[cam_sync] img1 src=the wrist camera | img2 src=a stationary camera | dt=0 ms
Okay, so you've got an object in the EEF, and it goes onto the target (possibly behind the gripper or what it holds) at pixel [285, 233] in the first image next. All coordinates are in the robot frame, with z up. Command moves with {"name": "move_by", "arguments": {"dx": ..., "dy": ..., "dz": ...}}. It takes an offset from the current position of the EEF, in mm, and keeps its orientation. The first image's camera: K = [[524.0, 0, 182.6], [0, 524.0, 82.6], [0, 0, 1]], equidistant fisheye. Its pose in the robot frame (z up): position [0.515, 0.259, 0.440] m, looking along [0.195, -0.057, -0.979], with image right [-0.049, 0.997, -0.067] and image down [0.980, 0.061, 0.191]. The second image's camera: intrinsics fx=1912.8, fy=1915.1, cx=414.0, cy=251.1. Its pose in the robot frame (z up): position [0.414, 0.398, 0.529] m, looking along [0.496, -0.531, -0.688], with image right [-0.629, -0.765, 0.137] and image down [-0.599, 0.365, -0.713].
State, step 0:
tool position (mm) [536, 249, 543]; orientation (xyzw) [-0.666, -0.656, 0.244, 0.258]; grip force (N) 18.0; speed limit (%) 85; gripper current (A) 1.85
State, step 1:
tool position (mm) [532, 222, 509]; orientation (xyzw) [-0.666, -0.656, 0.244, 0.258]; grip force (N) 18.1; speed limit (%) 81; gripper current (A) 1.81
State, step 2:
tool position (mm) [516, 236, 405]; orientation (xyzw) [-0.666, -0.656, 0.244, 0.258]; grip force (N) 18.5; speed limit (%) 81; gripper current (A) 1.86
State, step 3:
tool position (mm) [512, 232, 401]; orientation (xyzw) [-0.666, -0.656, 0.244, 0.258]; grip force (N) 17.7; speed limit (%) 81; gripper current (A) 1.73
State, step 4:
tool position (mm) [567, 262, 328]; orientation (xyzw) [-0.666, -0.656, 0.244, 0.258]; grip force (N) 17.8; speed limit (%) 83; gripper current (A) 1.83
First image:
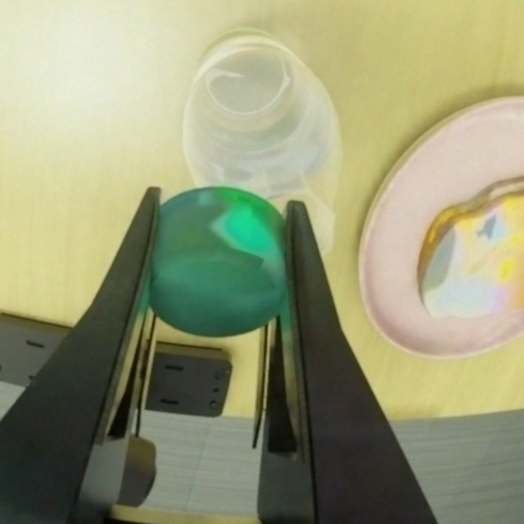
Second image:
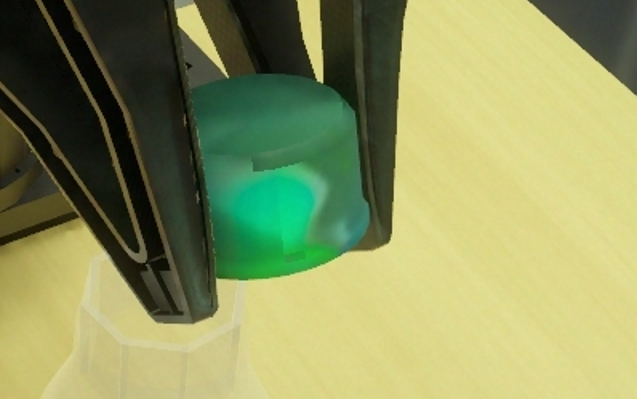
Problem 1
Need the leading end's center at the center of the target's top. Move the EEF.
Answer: {"name": "move_by", "arguments": {"dx": 1, "dy": 16, "dz": -6}}
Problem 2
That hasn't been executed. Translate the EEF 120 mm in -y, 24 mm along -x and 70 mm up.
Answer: {"name": "move_by", "arguments": {"dx": -24, "dy": -120, "dz": 70}}
